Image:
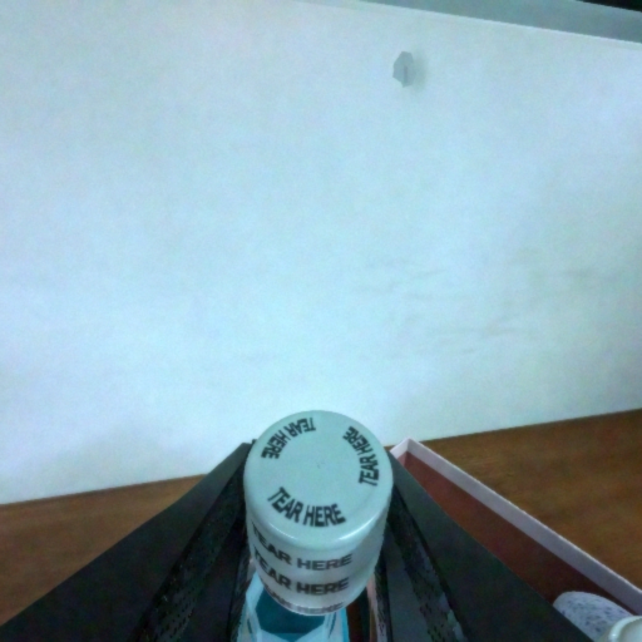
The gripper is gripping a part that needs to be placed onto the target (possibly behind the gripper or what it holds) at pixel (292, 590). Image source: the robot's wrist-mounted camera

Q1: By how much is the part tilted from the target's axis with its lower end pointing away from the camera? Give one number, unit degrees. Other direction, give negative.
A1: 8
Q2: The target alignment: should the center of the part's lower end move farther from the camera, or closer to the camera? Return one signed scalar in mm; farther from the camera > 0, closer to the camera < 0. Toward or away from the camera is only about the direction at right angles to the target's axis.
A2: 0
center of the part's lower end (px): [314, 539]
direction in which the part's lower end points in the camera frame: [-0.04, 0.84, 0.55]
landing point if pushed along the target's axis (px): [312, 591]
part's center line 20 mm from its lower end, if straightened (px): [317, 485]
